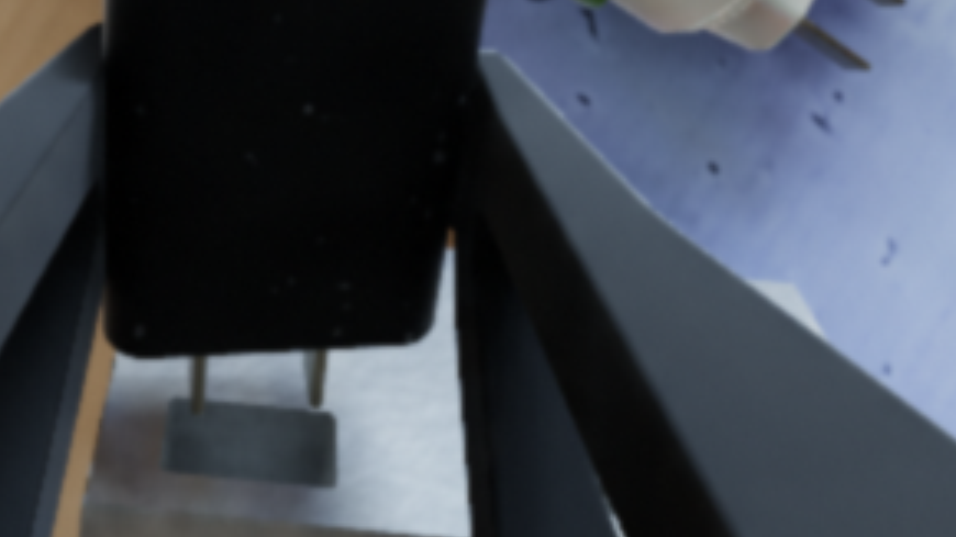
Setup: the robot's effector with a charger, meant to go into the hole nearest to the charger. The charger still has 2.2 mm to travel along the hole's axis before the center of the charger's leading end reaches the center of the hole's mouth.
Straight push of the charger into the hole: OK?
No. Swing the charger's tail end 7° away from the camera, pivoting on its leading end. Roll it 9° clockwise, as seen from its tail end. Shift the charger 4.8 mm toward the camera. Then push it straight in.
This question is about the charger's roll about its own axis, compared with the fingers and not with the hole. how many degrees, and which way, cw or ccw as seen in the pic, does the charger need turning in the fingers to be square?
10° cw
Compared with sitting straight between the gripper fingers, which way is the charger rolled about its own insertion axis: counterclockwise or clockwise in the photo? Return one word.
counterclockwise
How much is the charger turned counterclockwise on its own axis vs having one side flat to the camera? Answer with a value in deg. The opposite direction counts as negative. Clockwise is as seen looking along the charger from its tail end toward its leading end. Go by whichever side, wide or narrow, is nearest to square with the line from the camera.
10
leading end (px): [254, 390]
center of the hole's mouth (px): [250, 440]
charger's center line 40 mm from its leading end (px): [279, 83]
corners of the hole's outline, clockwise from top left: [169, 396], [335, 412], [338, 489], [158, 471]
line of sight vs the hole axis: 47°
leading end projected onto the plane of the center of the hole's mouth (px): [252, 407]
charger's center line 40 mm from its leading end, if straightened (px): [293, 57]
